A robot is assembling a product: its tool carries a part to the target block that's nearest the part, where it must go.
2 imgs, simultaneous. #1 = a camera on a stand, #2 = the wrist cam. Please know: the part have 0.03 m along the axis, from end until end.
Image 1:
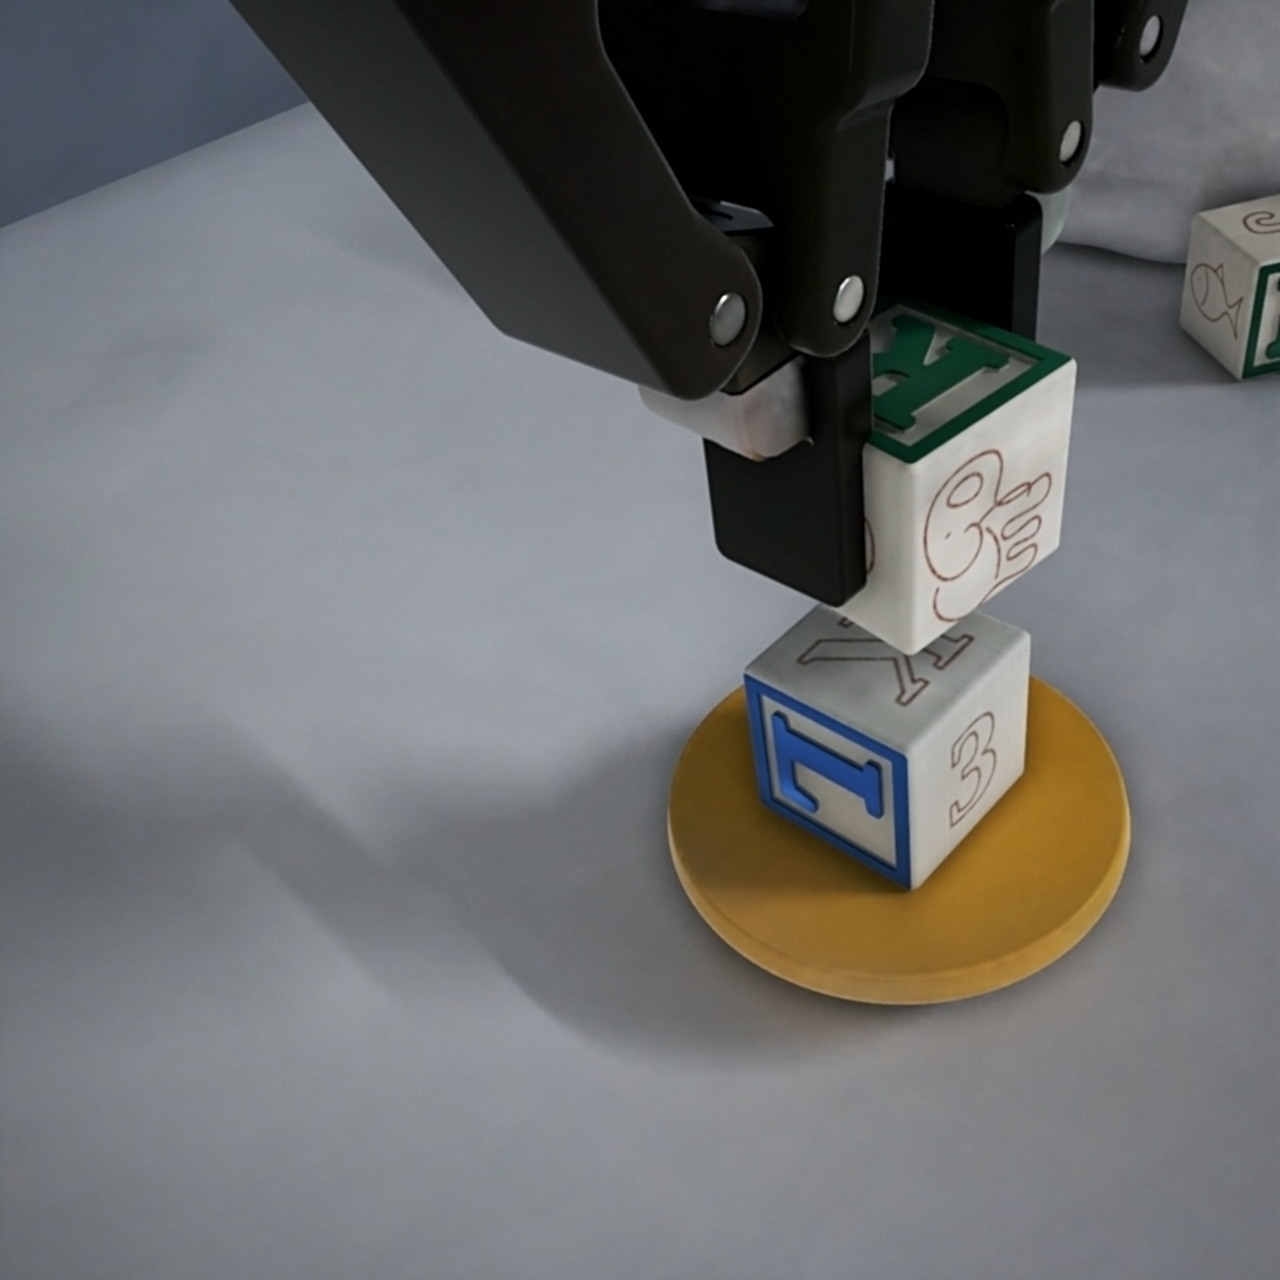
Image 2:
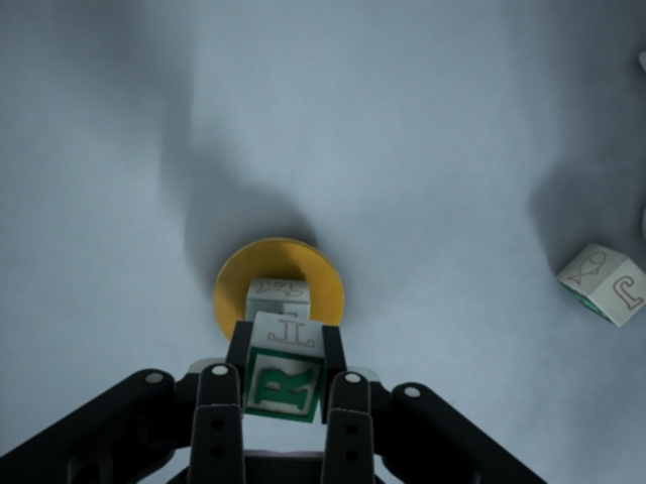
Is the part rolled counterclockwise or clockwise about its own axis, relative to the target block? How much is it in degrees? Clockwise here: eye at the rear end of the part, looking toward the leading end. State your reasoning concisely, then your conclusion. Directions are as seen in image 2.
Across its leading end, its midline runs from (251, 340) to (318, 351)
Matched to the target block, that would run from (251, 344) to (318, 347)
So it's rolled about 7° clockwise
Final answer: Clockwise, 7 degrees
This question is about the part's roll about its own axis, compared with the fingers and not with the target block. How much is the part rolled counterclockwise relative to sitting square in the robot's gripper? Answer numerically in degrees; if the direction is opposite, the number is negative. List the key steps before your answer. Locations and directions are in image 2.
Across its leading end, its midline runs from (251, 340) to (318, 351)
Square in the fingers, that would run from (251, 343) to (318, 347)
So it's rolled about 7° clockwise
Final answer: -7
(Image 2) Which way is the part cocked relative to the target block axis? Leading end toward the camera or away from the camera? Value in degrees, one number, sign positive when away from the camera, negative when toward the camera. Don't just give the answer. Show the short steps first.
Leading end at (285, 345)
30 mm back along its center line: (283, 386)
If it were straight, that would be at (283, 384)
The difference has a component of 2.0 px away from the camera
At about 2.34 px/mm, that's 2.0 / 2.34 = 0.9 mm
Its rear end leans asin(0.9 / 30) = 2° that way, so its leading end points toward the camera
Final answer: -2
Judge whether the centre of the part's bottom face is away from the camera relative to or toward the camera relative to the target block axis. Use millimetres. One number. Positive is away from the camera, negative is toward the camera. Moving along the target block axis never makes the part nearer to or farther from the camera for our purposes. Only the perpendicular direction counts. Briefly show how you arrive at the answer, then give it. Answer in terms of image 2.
Image 2: leading end at (285, 345), target block at (276, 329)
Image 1: leading end at (903, 556), target block at (885, 649)
Let g be the gap along the axis, d the offset away from image 2's camera, and s the offset to the right in image 2
s ≈ 4.4 mm
In image 2 it looks 6.7 mm out along the axis: 0.44 g + 0.9 d - 0.02 s = 6.7
In image 1 it looks 12.9 mm out along the axis: 0.74 g - 0.41 d + 0.54 s = 12.9
Solving: g = 14.5 mm, d = 0.5 mm
Final answer: 0.5
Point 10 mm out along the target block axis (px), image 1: (882, 596)
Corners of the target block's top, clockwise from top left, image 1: (737, 668), (863, 558), (1035, 630), (910, 756)
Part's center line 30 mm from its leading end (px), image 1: (903, 369)
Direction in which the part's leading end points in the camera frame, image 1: [0.13, 0.73, 0.67]
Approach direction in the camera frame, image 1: [0.15, 0.74, 0.65]
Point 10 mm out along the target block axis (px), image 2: (275, 339)
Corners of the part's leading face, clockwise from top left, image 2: (257, 309), (325, 321), (311, 380), (245, 369)
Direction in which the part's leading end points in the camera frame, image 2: [-0.06, -0.28, 0.96]
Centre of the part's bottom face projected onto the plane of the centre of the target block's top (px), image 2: (285, 331)
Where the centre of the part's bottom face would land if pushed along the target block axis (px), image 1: (905, 633)
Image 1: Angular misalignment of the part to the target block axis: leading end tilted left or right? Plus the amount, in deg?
Left, 1 degree
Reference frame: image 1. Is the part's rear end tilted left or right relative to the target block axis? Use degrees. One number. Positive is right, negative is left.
1
